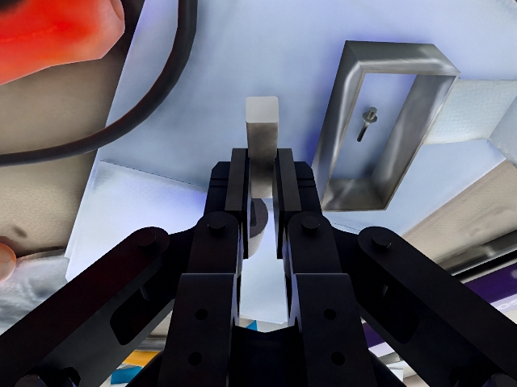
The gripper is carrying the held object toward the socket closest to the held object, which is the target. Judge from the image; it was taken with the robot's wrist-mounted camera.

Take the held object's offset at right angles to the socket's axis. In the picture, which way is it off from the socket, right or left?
right

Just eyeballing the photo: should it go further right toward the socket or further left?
It should go further left.

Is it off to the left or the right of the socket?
right

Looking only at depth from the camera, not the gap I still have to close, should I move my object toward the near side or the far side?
Toward the near side.

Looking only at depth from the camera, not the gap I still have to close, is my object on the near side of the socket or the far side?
It's on the far side.

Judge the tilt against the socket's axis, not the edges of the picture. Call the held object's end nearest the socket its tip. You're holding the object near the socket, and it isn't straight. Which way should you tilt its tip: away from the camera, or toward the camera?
toward

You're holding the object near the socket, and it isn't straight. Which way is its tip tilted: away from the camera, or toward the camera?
away

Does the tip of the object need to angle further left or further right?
Further left

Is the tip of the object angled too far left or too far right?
Too far right

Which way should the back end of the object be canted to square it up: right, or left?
It should be canted right.

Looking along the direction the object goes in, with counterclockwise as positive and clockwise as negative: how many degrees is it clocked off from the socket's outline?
-6°

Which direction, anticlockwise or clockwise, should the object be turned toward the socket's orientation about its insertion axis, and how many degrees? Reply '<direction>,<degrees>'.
anticlockwise,6

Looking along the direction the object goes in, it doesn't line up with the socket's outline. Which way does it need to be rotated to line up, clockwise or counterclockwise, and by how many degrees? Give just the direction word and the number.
counterclockwise 6
